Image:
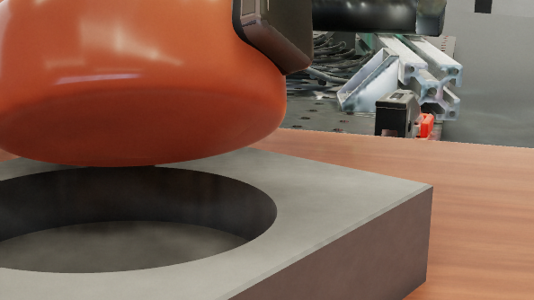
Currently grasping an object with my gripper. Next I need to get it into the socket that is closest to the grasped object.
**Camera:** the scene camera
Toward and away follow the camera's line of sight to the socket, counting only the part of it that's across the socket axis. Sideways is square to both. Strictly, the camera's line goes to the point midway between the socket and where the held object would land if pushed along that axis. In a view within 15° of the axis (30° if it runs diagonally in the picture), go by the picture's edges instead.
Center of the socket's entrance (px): x=114, y=210
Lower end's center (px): x=142, y=133
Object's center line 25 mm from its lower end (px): x=135, y=21
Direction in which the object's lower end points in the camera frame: [0.15, 0.96, -0.25]
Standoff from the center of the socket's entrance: 15.3 mm
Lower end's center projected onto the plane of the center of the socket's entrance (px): x=142, y=204
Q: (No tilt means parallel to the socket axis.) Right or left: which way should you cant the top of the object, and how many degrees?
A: Right, 2 degrees
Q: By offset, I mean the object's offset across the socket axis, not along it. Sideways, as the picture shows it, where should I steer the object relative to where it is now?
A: Further left
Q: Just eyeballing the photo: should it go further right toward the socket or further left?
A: It should go further left.
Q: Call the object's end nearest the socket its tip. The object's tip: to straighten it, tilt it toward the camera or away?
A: Away, by 31°.
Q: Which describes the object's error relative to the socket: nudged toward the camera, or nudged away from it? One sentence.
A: It's nudged away from the camera.
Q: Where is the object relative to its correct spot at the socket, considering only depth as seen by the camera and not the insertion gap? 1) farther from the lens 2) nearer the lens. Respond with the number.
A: 1
